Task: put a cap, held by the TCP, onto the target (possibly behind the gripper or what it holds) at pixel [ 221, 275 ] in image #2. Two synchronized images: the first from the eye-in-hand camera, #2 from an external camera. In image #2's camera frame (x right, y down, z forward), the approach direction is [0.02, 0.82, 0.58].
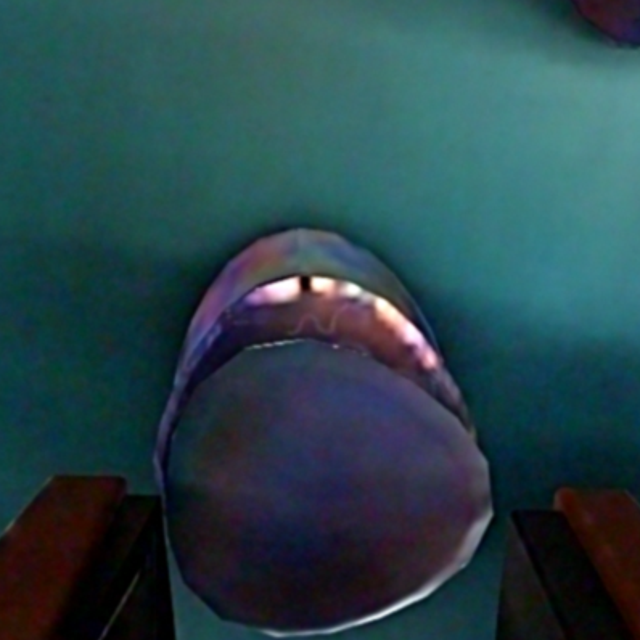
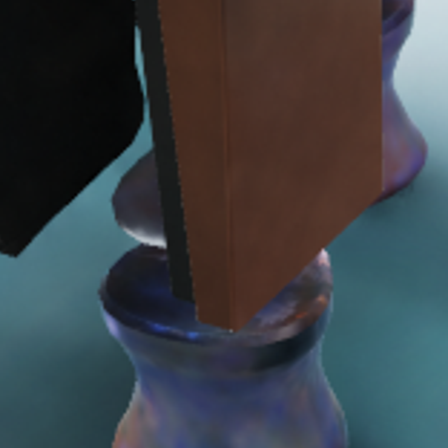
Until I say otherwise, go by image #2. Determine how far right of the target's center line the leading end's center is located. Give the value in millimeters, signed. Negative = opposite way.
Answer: 0.4

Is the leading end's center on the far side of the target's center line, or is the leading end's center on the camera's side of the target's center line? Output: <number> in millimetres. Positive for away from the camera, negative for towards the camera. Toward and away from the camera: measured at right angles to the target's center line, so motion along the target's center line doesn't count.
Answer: 0.5

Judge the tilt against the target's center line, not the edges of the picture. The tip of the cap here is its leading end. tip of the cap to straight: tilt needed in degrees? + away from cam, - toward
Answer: -3°

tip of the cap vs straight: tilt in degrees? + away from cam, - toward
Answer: +3°

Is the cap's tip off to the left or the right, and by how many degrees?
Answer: The right, 4°

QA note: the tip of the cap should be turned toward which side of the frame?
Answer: Left
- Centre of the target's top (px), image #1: [315, 449]
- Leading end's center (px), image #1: [320, 492]
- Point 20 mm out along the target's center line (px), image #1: [327, 583]
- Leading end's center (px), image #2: [218, 191]
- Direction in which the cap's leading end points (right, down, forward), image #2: [0.08, 0.77, 0.63]
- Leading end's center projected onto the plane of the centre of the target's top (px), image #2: [225, 271]
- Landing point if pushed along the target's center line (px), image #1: [316, 440]

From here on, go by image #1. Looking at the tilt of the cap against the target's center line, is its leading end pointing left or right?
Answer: Right

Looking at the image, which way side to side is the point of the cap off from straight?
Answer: Right
